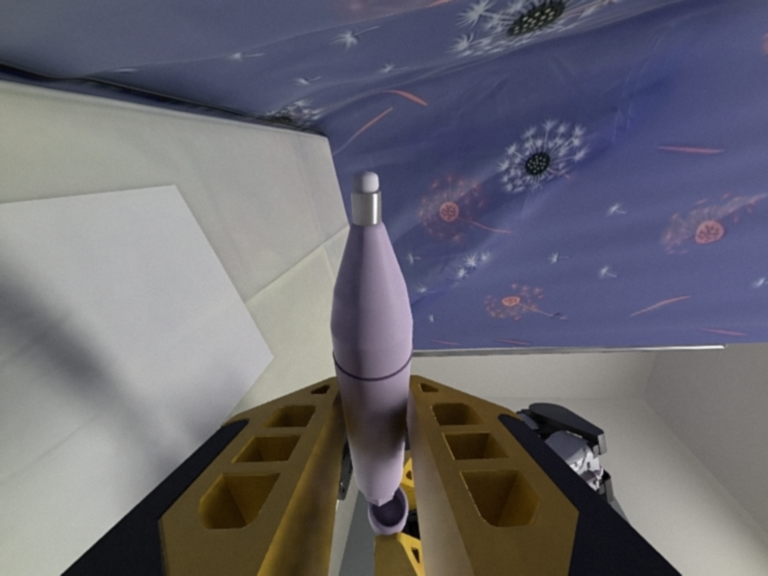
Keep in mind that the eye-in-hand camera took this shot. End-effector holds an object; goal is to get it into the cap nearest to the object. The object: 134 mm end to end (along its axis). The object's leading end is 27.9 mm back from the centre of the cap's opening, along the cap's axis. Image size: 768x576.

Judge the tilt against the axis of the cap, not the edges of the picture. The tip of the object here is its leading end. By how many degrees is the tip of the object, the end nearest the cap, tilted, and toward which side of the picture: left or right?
3° to the right
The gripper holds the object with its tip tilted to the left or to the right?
The tip is tilted to the right.
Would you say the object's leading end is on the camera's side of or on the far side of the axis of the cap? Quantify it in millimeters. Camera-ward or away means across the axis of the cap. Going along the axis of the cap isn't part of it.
camera's side, 1.7 mm
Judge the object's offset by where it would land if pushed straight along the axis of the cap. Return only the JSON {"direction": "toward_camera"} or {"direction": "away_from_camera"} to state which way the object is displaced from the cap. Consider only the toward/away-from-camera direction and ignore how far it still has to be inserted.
{"direction": "toward_camera"}
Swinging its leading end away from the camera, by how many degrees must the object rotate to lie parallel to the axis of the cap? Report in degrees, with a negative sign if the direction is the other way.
-1
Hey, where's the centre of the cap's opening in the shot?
(388, 503)
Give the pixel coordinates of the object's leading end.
(379, 483)
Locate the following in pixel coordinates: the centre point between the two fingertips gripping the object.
(374, 385)
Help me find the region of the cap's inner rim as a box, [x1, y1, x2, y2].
[371, 483, 405, 526]
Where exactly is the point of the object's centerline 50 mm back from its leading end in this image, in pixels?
(376, 425)
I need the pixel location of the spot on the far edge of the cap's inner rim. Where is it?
(390, 483)
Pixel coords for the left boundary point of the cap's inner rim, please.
(371, 500)
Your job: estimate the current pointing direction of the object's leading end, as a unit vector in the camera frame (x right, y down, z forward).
[0.01, 0.85, 0.53]
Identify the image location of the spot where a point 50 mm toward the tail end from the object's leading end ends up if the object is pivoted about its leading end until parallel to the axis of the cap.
(383, 424)
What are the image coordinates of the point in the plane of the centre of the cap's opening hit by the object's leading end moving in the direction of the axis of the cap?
(377, 505)
